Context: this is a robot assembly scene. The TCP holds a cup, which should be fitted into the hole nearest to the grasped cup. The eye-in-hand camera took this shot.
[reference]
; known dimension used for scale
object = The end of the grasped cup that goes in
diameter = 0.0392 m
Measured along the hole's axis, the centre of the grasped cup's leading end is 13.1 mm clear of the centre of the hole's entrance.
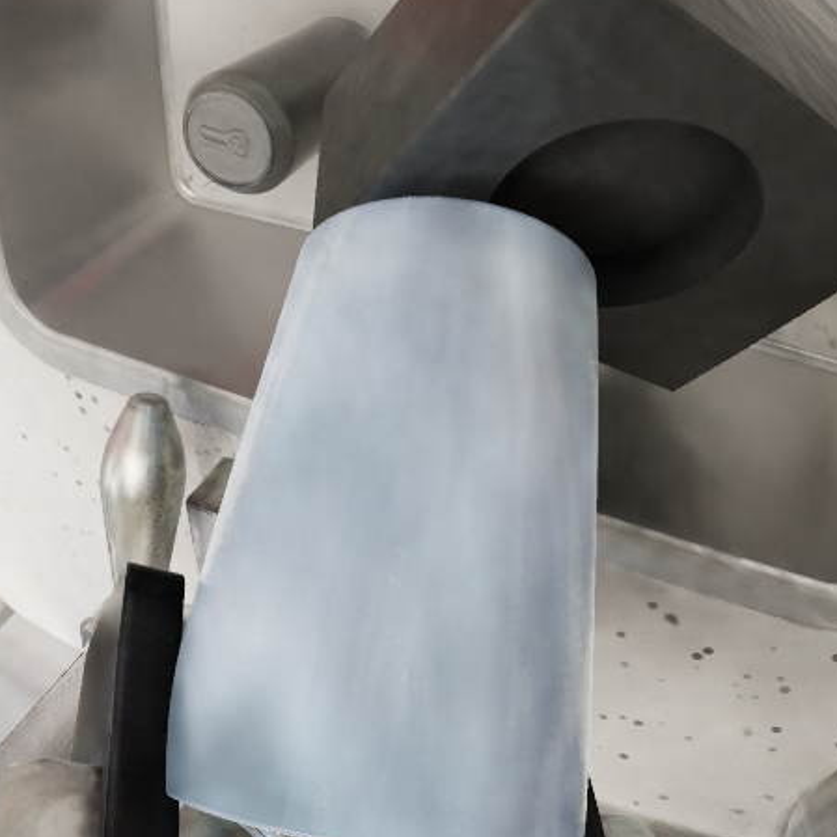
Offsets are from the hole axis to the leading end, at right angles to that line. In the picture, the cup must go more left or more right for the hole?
More right
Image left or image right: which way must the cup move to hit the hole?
Image right
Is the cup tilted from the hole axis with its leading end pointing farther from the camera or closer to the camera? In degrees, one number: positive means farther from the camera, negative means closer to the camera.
-8
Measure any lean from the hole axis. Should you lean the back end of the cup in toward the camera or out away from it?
toward
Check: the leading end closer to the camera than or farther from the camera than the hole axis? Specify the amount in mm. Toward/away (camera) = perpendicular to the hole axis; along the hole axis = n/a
closer, 10.1 mm
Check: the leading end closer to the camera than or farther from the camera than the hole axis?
closer
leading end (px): [447, 273]
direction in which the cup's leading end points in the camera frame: [0.15, -0.92, 0.37]
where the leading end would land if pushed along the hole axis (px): [445, 197]
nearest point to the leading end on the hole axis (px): [639, 299]
